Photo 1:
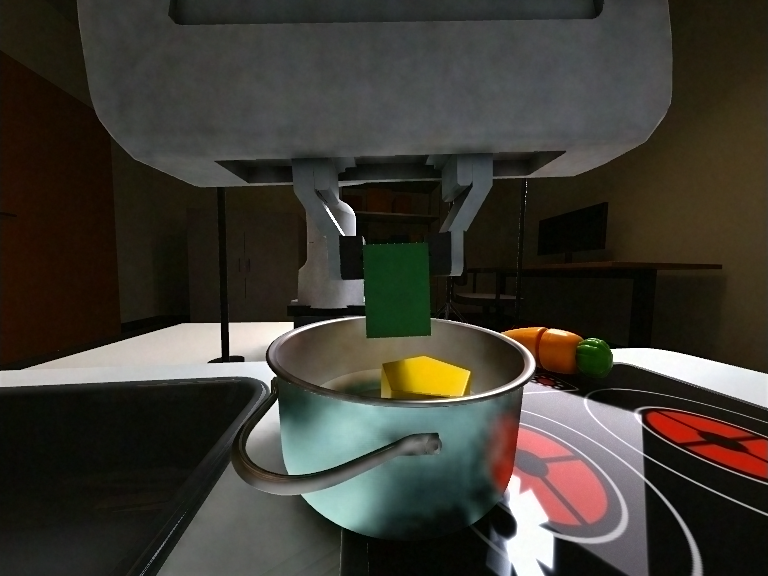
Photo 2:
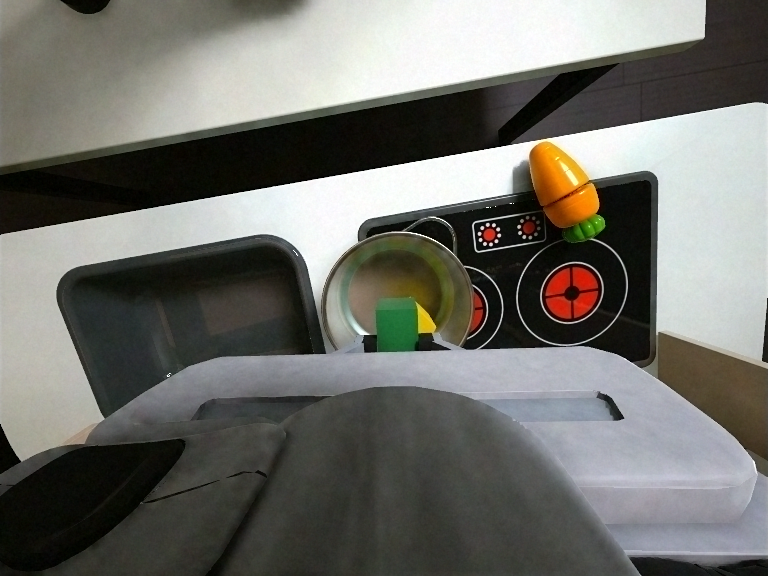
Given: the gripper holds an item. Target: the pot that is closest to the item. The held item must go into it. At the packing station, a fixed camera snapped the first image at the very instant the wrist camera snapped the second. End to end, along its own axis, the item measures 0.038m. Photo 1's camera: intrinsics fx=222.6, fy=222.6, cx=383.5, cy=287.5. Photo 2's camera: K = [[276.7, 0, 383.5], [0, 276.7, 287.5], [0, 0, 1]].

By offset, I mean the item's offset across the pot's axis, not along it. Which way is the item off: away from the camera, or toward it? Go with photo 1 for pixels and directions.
toward

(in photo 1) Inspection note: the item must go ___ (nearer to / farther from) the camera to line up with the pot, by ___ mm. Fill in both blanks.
Farther from, 7 mm

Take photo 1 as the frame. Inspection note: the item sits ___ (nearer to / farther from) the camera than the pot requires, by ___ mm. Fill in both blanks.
Nearer to, 7 mm

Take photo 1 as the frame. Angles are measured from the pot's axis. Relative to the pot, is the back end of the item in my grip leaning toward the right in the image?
No

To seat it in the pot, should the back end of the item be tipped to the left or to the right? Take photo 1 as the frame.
right
